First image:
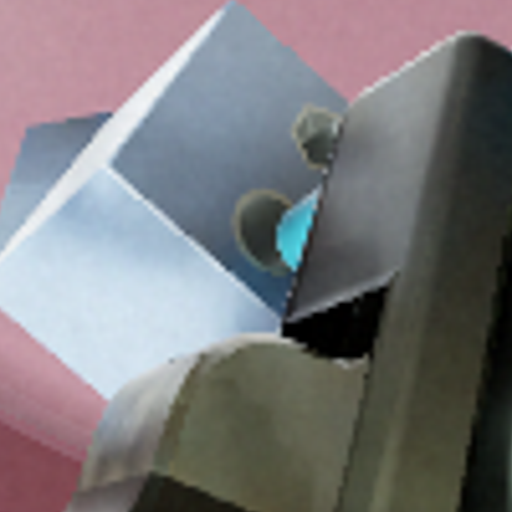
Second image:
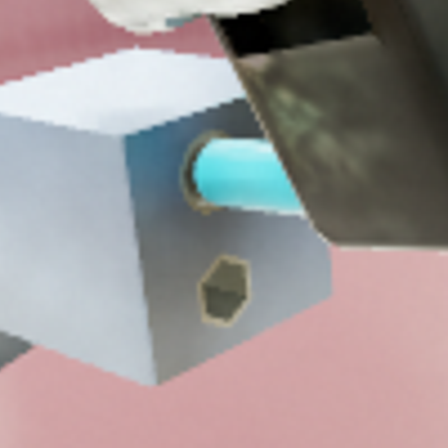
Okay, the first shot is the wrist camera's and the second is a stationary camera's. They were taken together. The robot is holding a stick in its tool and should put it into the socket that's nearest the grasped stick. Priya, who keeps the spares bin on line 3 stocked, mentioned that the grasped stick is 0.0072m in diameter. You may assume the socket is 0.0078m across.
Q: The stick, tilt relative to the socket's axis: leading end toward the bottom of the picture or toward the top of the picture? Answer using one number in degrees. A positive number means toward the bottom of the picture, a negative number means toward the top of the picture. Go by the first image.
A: -1
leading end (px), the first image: x=303, y=243
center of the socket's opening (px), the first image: x=270, y=230
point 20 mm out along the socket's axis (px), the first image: x=380, y=150
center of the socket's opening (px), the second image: x=211, y=171
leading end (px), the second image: x=215, y=171
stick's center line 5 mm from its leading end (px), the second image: x=247, y=174
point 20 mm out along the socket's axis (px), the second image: x=345, y=199
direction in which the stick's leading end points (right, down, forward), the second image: [-0.75, -0.08, 0.66]
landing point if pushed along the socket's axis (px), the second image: x=192, y=166
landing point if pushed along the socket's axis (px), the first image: x=284, y=257
